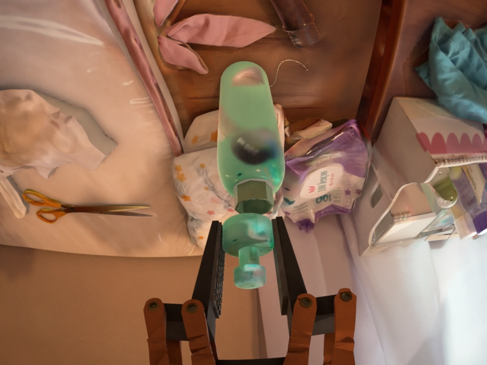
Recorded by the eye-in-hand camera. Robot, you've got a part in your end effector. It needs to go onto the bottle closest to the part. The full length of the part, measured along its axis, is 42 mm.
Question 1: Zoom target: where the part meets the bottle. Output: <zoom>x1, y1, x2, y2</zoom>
<zoom>190, 180, 350, 340</zoom>
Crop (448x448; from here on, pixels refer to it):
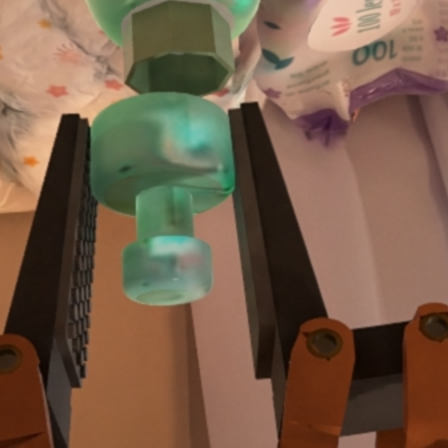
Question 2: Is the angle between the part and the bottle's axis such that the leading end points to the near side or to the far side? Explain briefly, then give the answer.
If it were straight, the part would be seen about 65° from end-on
It's seen about 61° from end-on
Its tail end leans 65 - 61 = 4° to the near side, so its leading end points to the far side
Answer: Far side
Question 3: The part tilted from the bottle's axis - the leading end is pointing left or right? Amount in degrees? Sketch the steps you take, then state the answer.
Leading end at (160, 127)
30 mm back along its center line: (166, 245)
If it were straight, that would be at (167, 247)
The difference has a component of 0.9 px left
At about 4.52 px/mm, that's 0.9 / 4.52 = 0.2 mm
Its tail end leans asin(0.2 / 30) = 0° that way
Answer: 0°
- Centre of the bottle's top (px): (179, 77)
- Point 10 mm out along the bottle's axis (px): (182, 113)
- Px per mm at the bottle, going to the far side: 1.9
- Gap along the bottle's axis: 14.2 mm
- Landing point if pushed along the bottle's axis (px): (157, 76)
